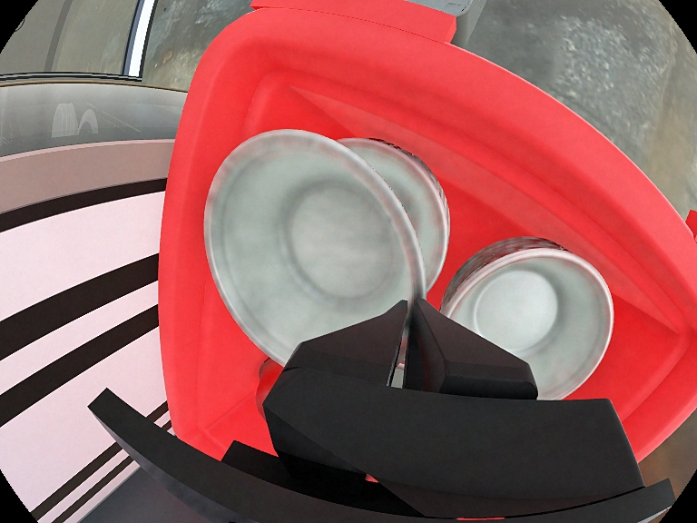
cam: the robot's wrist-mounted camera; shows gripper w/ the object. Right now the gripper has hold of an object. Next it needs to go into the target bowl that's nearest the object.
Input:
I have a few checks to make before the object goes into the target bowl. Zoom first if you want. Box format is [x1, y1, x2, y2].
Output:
[210, 100, 530, 420]
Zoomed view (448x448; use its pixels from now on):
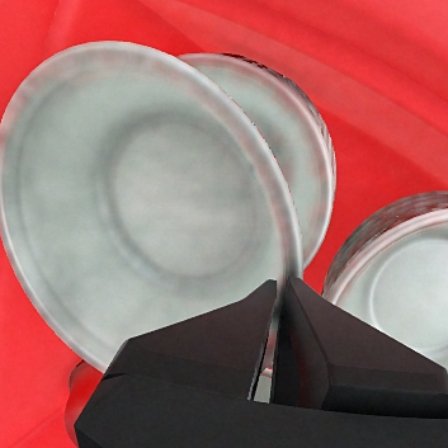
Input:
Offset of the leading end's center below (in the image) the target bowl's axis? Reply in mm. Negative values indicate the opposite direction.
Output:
-0.3
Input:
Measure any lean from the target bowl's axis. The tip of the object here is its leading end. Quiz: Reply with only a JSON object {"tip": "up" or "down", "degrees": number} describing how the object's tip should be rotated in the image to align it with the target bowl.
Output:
{"tip": "down", "degrees": 4}
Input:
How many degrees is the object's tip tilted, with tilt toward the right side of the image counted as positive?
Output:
8°
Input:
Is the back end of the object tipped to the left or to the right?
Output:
left
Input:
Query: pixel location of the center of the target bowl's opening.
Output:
[196, 190]
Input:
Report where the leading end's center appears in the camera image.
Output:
[178, 202]
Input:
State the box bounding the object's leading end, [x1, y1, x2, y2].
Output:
[108, 111, 265, 283]
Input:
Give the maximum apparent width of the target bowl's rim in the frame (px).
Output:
241
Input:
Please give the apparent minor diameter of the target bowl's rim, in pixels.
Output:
221
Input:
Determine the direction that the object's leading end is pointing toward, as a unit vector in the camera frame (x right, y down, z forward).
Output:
[0.47, -0.35, 0.81]
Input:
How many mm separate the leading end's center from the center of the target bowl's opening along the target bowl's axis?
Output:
27.6 mm
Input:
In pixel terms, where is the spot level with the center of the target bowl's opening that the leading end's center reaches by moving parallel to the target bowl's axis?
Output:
[197, 190]
